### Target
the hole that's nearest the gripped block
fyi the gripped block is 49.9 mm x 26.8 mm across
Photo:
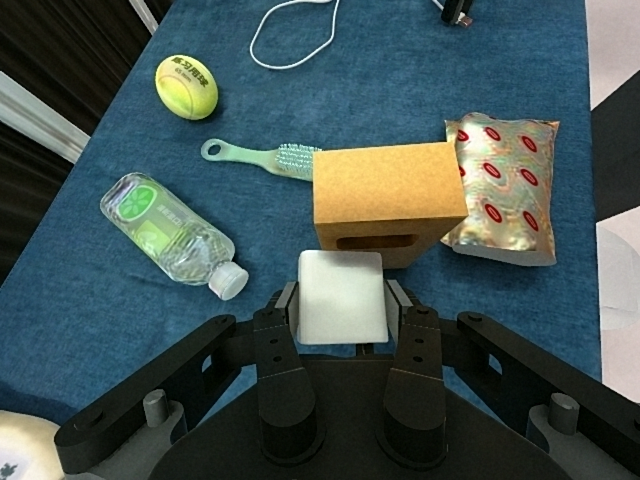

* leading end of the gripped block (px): (338, 256)
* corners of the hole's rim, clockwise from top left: (335, 237), (422, 233), (410, 246), (336, 250)
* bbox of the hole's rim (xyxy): [335, 233, 422, 250]
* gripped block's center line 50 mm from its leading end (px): (341, 340)
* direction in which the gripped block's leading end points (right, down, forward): [-0.01, -0.95, 0.30]
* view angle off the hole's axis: 73.5°
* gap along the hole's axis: 8.0 mm
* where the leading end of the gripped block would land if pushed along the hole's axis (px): (338, 244)
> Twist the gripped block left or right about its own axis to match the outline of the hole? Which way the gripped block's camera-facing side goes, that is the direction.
left
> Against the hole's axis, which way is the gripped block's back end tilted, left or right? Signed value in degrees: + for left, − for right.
0.6
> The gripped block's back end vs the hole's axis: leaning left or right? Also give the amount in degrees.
left, 0.6°
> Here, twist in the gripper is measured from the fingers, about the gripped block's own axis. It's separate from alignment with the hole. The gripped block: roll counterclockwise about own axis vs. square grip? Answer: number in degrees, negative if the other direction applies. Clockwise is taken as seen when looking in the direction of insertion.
-13.8
